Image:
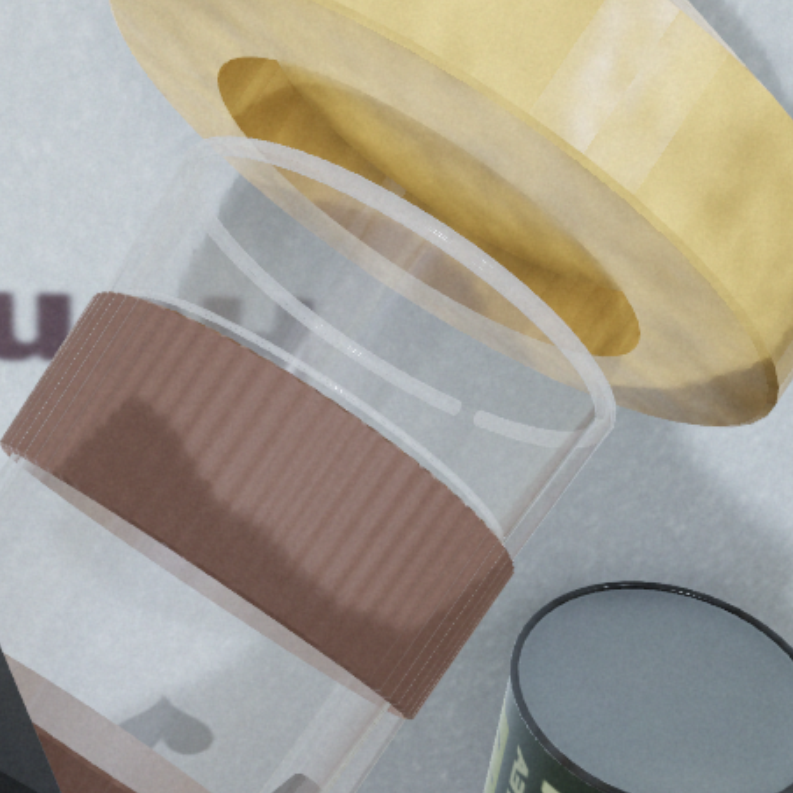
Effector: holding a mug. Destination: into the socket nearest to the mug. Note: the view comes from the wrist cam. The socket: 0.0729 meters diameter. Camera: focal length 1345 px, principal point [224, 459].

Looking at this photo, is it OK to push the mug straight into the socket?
No. Tilt the mug's rear end 5° away from the camera, pivoting on its leading end. Shift the mug 3.2 mm left and 4.5 mm away from the camera. Then guide it straight in.
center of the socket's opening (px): [421, 216]
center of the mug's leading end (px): [393, 295]
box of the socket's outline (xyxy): [218, 57, 640, 356]
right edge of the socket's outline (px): [627, 353]
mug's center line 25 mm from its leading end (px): [299, 437]
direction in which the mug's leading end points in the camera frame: [0.55, -0.82, 0.13]
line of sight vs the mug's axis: 73°
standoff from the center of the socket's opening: 13.0 mm
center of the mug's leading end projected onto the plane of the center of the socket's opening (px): [443, 221]
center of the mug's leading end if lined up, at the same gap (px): [372, 288]
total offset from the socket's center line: 5.5 mm
